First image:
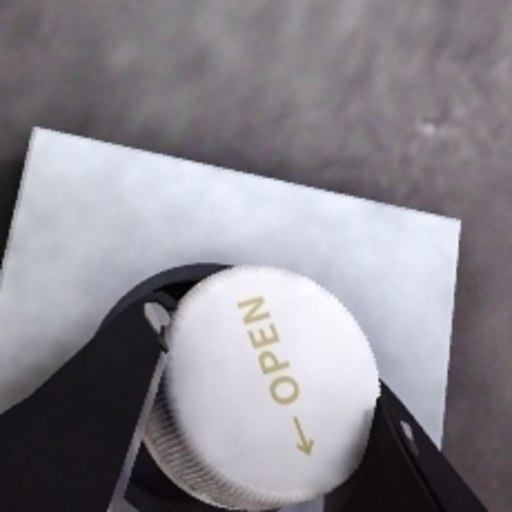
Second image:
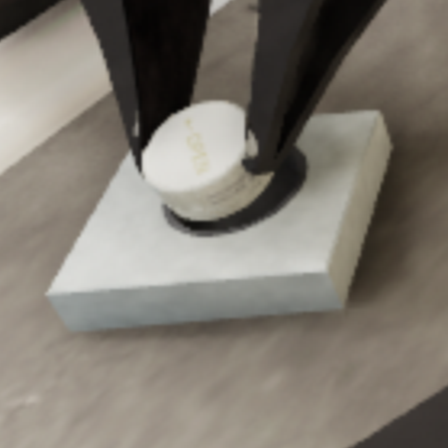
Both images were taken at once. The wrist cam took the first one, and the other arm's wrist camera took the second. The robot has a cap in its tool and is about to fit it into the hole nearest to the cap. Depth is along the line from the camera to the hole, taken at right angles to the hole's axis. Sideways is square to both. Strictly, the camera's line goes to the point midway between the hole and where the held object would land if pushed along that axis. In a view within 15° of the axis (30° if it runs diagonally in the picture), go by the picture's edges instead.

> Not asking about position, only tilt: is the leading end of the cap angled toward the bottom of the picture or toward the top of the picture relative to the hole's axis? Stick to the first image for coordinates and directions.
Down

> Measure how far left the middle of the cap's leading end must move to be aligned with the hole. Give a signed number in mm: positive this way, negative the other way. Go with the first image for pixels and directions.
2.3

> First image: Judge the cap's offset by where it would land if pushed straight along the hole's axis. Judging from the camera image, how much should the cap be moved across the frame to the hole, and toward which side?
2.3 mm toward the left
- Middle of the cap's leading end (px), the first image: [234, 396]
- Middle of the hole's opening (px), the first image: [210, 393]
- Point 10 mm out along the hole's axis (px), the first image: [228, 397]
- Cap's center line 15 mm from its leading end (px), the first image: [275, 375]
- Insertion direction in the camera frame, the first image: [-0.16, 0.20, 0.97]
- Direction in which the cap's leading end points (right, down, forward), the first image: [-0.23, 0.41, 0.88]
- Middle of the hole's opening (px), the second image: [236, 185]
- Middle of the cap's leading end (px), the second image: [221, 173]
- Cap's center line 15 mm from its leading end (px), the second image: [197, 144]
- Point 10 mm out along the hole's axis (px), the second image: [224, 159]
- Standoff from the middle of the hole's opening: 5.1 mm
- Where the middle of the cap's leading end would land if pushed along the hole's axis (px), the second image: [227, 186]
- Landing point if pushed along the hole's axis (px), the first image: [225, 394]
